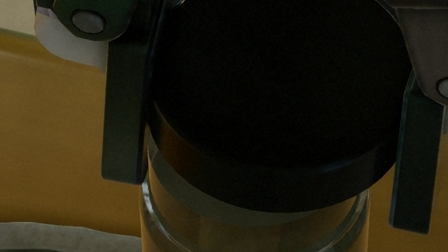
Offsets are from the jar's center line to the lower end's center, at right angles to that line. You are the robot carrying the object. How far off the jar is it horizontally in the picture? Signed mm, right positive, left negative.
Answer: +4.0 mm
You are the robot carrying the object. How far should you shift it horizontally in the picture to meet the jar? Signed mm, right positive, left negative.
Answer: -4.0 mm
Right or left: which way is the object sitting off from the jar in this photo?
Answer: right
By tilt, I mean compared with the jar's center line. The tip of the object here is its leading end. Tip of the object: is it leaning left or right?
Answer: Left.
